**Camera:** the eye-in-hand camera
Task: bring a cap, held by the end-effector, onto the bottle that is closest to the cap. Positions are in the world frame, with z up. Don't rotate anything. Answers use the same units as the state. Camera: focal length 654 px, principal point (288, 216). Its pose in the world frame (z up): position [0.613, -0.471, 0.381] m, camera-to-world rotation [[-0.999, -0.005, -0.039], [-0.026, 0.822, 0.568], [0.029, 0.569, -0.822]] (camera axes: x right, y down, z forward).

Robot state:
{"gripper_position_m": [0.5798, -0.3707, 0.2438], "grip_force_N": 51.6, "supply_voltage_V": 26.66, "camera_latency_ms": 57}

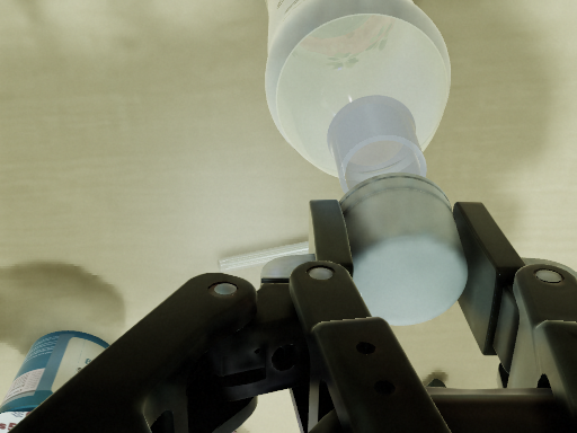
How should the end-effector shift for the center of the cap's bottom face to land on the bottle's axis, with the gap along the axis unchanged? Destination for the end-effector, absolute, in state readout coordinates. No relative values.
[0.5793, -0.3739, 0.2438]

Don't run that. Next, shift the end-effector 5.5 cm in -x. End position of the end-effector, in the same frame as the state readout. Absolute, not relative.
[0.5248, -0.3707, 0.2438]
